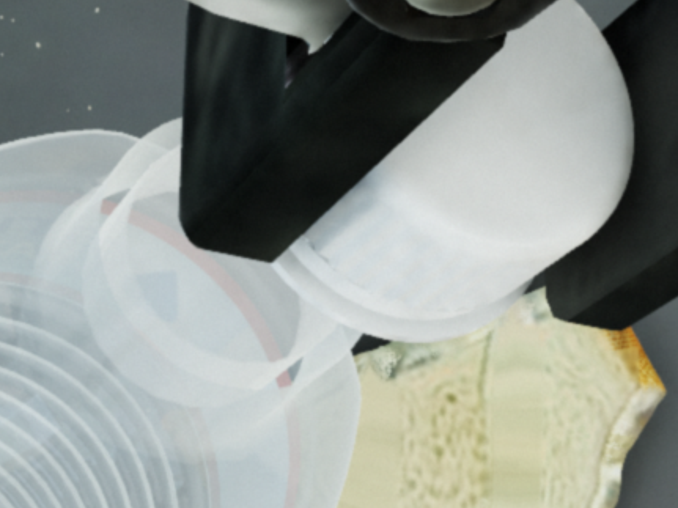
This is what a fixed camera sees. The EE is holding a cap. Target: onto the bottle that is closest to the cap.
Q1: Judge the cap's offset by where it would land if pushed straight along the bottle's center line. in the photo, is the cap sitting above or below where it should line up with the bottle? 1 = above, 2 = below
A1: 2
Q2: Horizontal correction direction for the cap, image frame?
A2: left
